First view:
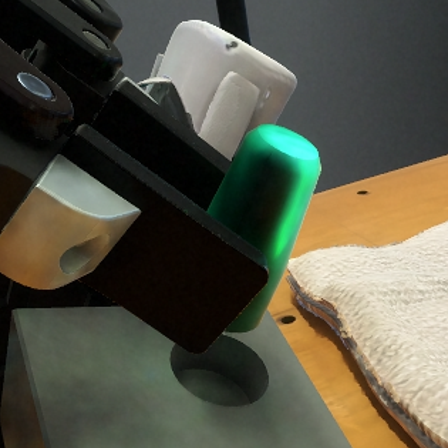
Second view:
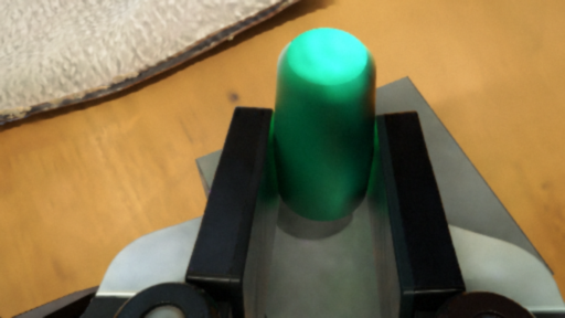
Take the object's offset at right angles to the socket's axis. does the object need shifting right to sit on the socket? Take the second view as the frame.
no
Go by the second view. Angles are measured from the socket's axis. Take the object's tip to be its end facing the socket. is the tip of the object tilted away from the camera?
no
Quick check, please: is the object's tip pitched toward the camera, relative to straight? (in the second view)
Yes
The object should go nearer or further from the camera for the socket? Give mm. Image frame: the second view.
Further, 4.7 mm.
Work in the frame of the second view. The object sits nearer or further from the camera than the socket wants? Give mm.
Nearer, 4.7 mm.
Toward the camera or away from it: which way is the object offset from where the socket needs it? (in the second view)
Toward
